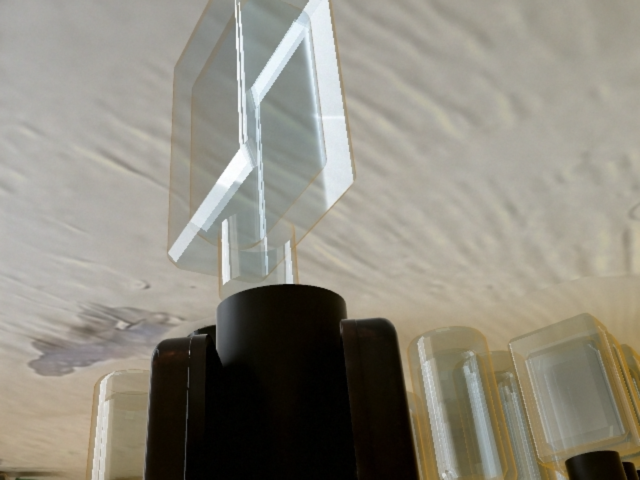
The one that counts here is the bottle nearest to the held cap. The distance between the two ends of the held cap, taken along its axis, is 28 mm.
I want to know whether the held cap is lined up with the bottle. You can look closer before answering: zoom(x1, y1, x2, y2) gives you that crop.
zoom(100, 100, 450, 450)
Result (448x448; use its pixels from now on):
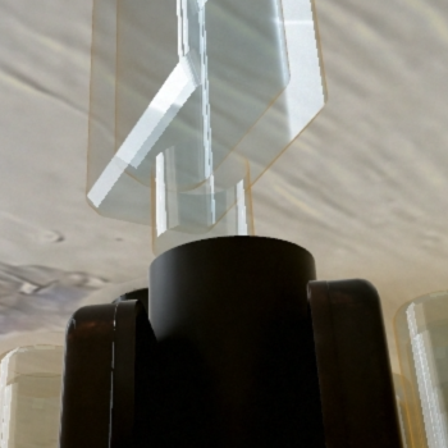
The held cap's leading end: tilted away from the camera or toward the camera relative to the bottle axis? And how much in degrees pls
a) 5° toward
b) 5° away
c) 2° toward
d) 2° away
a
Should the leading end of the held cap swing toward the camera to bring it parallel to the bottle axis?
no
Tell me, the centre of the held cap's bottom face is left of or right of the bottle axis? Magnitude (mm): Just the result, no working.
right, 3 mm
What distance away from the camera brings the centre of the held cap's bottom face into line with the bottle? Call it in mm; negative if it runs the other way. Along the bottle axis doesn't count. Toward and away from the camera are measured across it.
3
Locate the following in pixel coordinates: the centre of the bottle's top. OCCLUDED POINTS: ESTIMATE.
[203, 247]
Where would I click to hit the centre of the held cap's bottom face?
[232, 270]
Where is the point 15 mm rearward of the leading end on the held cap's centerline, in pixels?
[239, 399]
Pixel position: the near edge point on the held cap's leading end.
[231, 235]
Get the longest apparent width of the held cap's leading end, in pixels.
167 px
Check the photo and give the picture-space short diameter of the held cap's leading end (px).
63 px
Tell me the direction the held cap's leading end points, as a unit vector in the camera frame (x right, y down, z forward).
[-0.07, -0.88, 0.46]
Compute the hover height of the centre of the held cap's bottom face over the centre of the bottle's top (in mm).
5 mm
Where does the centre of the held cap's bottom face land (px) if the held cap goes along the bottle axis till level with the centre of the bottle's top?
[229, 231]
